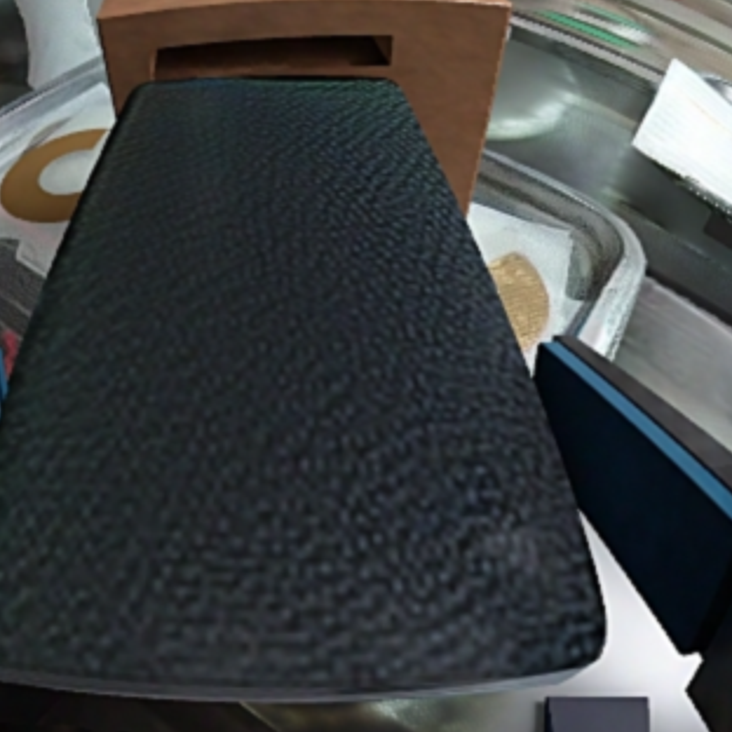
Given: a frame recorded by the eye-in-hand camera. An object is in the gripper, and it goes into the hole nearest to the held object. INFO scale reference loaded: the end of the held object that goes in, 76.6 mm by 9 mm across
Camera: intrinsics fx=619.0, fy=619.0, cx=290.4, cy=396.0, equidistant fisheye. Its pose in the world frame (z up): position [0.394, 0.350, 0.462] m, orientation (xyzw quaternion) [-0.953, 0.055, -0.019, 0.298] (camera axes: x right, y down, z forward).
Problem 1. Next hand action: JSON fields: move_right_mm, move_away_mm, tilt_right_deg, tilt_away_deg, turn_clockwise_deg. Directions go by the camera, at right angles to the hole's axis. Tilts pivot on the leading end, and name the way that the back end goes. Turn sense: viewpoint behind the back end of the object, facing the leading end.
{"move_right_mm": 4.2, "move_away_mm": 0.9, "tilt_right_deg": 4, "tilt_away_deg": 6, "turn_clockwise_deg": -1}
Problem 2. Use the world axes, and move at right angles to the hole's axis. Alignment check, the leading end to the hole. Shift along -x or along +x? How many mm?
4 mm +x
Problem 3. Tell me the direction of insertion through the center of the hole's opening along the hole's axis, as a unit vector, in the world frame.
[0.00, 1.00, 0.00]
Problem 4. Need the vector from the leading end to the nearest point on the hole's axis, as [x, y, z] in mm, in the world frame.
[4.3, 0.0, -0.2]
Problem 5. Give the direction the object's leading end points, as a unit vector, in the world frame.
[0.08, 0.99, -0.09]
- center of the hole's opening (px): (272, 54)
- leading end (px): (266, 88)
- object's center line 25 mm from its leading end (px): (265, 123)
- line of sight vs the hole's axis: 24 degrees
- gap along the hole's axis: 26 mm
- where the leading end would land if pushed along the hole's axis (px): (259, 54)
